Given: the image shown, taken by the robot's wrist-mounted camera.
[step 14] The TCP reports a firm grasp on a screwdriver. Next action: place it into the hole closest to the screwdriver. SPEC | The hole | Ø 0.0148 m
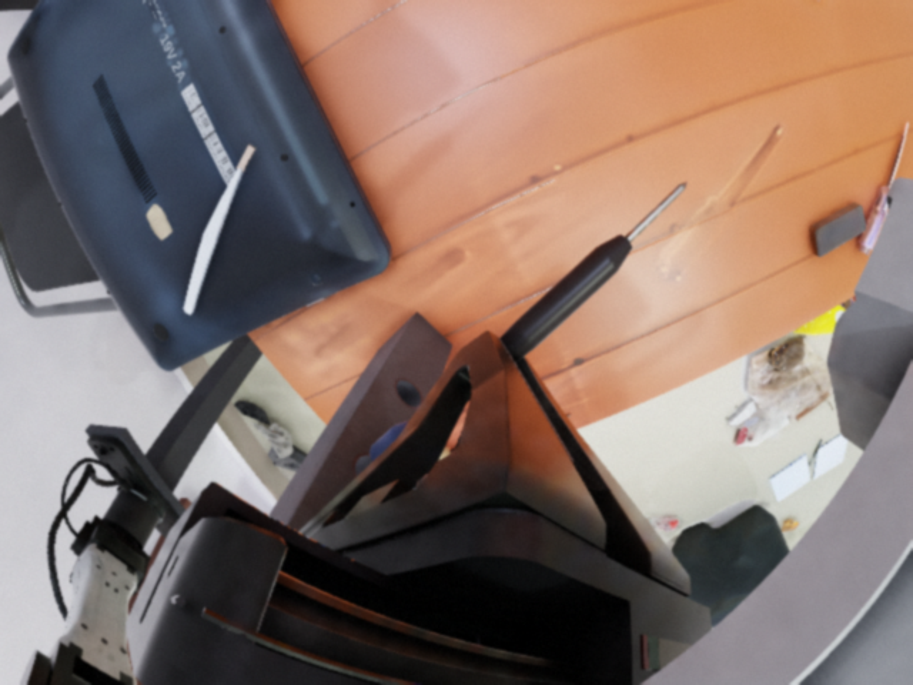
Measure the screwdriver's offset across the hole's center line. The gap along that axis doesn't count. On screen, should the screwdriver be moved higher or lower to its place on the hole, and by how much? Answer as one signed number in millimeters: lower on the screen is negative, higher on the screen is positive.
-1.8 mm

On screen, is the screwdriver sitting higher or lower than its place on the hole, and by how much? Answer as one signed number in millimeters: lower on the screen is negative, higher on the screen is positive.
+1.8 mm

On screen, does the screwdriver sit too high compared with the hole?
Yes

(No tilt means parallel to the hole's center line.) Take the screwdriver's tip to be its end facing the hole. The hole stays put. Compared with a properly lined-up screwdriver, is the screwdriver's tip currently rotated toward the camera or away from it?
The tip is rotated 7° toward the camera.

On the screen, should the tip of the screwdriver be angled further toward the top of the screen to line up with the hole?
Yes
